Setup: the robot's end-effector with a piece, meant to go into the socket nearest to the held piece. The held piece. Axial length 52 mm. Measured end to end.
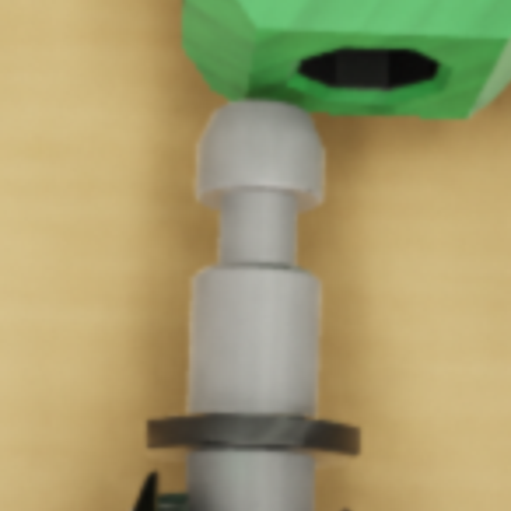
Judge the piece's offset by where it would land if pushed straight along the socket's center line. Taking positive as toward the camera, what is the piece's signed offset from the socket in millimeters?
-2.0 mm

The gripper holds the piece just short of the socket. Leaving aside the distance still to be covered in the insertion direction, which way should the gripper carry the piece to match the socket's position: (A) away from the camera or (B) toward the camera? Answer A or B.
B

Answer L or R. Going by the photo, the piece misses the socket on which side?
L
